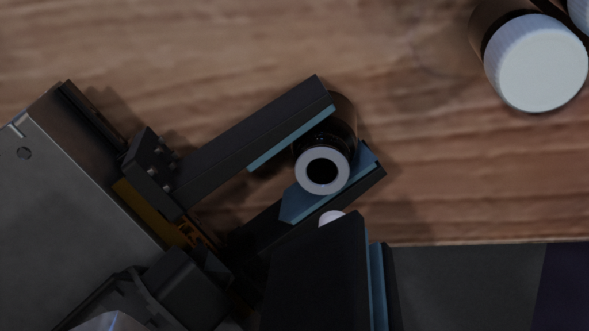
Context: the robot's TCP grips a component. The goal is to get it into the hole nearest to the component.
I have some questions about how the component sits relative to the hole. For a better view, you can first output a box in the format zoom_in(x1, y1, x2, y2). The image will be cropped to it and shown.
zoom_in(270, 130, 390, 250)
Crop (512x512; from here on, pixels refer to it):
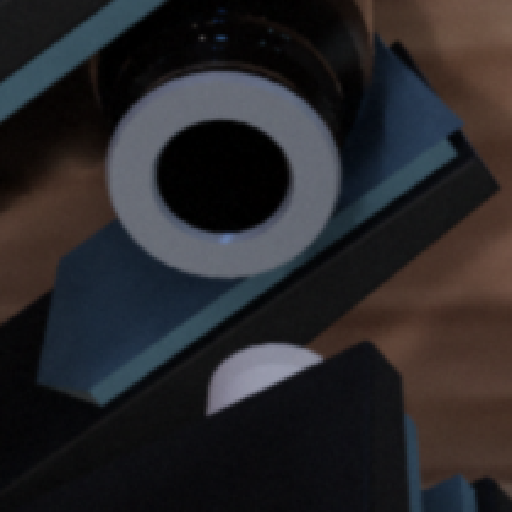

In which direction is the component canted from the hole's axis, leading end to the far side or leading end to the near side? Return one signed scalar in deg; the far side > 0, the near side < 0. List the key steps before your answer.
Leading end at (275,391)
10 mm back along its center line: (276,490)
If it were straight, that would be at (273,473)
The difference has a component of 17.7 px to the far side
At about 11.33 px/mm, that's 17.7 / 11.33 = 1.6 mm
Its back end leans asin(1.6 / 10) = 9° that way, so its leading end points to the near side
=> -9

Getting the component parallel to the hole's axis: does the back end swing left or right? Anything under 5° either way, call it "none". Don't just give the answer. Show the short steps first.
Leading end at (275,391)
10 mm back along its center line: (276,490)
If it were straight, that would be at (273,473)
The difference has a component of 3.4 px right
At about 14.14 px/mm, that's 3.4 / 14.14 = 0.2 mm
Its back end leans asin(0.2 / 10) = 1° that way, so its leading end points left
=> none

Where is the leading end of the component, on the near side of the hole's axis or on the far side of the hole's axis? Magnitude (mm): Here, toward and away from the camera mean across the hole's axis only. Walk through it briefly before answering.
Leading end at (275,391), hole at (222,182)
Gap along the axis ≈ 21.1 mm
Pushed straight in, it lands at (279,242)
Its miss has a component of 57.6 px to the far side
Scale that way ≈ 10.55 px/mm
Offset = 57.6 / 10.55 = 5.5 mm
=> Far side, 5.5 mm

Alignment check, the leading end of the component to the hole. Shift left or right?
Left

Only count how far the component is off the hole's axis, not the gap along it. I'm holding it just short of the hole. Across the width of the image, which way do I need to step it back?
To the left.
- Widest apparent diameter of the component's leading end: 136 px
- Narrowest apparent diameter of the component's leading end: 98 px
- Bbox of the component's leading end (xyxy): [208, 342, 343, 439]
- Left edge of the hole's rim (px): (154,178)
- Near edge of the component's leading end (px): (278,341)
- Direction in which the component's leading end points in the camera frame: [0.05, -0.62, 0.78]
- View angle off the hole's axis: 30°
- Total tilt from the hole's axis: 9°
